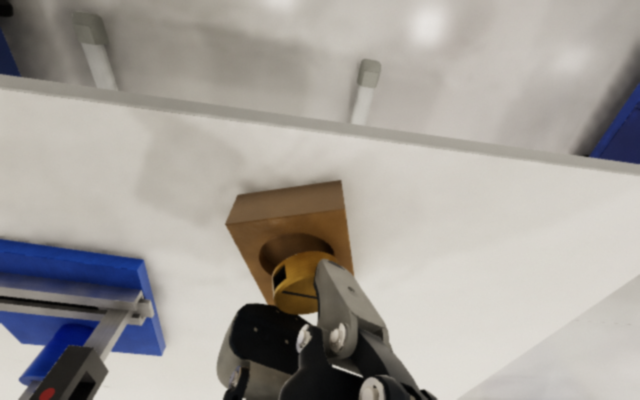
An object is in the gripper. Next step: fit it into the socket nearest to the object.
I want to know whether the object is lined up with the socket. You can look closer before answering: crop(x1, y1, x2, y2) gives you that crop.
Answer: crop(250, 170, 440, 360)
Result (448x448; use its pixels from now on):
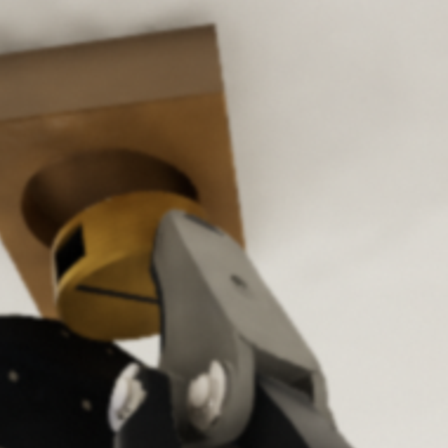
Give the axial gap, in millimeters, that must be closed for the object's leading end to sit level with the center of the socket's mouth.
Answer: 6 mm
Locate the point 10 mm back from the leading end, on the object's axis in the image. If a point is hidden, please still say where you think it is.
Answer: [139, 276]
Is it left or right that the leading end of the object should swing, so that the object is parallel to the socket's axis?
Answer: right
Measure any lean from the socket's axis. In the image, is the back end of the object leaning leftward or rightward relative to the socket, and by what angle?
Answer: Rightward, 12°
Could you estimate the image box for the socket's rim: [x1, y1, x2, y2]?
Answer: [21, 147, 201, 266]
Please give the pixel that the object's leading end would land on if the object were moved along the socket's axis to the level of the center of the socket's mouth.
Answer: [133, 219]
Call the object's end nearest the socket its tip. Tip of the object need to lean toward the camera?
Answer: No
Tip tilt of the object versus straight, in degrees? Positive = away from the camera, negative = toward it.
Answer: -2°
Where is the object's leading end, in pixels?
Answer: [132, 240]
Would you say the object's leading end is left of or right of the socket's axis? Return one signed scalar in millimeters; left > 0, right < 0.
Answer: -6
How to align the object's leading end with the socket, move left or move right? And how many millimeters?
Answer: 6 mm left
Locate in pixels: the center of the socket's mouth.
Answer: [111, 212]
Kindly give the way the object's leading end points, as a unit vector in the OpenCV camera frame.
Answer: [-0.21, -0.63, 0.75]
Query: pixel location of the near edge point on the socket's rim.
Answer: [114, 148]
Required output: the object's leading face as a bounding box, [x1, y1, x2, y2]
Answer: [51, 187, 209, 285]
